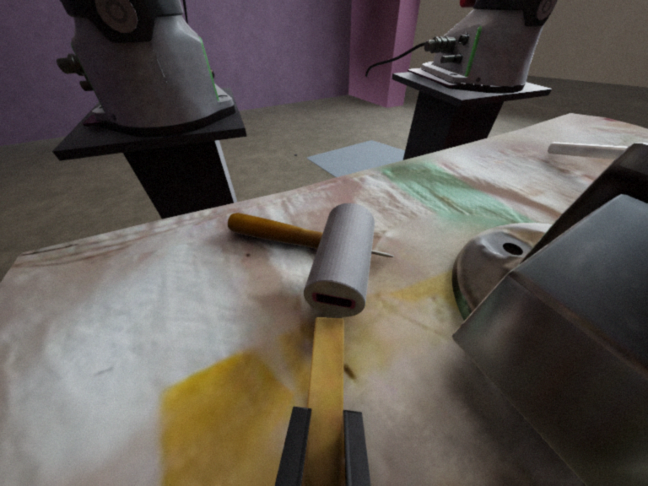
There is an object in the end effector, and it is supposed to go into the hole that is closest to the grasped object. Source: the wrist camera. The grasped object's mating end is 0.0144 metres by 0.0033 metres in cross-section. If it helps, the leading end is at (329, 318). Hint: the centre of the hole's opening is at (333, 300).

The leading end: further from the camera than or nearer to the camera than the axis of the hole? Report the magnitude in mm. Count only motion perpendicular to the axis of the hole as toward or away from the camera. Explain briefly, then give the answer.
Leading end at (329, 318), hole at (333, 300)
Gap along the axis ≈ 8.6 mm
Pushed straight in, it lands at (333, 302)
Its miss has a component of 2.0 px further from the camera
Scale that way ≈ 1.07 px/mm
Offset = 2.0 / 1.07 = 1.9 mm
Answer: 1.9 mm further

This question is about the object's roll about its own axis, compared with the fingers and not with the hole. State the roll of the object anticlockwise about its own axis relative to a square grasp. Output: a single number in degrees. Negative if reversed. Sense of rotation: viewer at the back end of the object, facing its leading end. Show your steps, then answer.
Across its leading end, its midline runs from (315, 317) to (343, 319)
Square in the fingers, that would run from (315, 317) to (343, 319)
So it's rolled about 0°
Answer: 0

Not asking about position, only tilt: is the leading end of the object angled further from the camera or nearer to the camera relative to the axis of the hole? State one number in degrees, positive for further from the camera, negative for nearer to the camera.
-8

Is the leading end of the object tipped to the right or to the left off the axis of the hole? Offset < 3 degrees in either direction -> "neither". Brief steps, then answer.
Leading end at (329, 318)
50 mm back along its center line: (322, 456)
If it were straight, that would be at (299, 452)
The difference has a component of 23.9 px to the right
At about 2.93 px/mm, that's 23.9 / 2.93 = 8.2 mm
Its back end leans asin(8.2 / 50) = 9° that way, so its leading end points to the left
Answer: left
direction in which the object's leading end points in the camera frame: [0.07, -0.80, 0.59]
